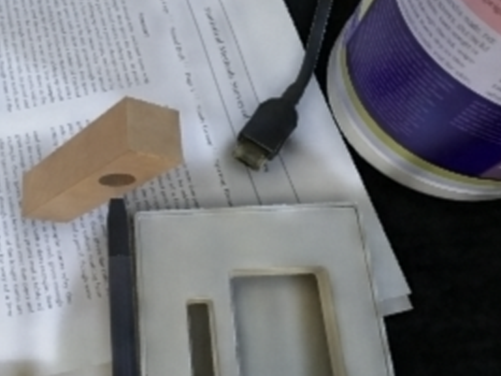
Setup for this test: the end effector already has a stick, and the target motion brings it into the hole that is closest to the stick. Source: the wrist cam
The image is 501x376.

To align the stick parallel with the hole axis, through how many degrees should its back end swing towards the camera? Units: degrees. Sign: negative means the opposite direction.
0

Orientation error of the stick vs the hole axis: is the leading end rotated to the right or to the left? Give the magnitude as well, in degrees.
1° left

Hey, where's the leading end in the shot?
(116, 197)

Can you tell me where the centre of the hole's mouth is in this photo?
(117, 180)

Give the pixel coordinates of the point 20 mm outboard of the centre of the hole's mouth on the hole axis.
(119, 236)

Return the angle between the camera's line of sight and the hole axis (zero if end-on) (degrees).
70

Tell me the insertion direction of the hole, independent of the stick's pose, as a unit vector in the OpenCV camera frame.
[-0.03, -0.93, 0.37]

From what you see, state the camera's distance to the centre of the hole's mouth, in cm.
19.2 cm

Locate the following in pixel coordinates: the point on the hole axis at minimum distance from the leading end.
(117, 195)

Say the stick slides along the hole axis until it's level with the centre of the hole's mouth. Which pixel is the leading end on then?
(115, 182)

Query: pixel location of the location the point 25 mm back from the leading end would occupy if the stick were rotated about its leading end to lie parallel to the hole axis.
(119, 268)
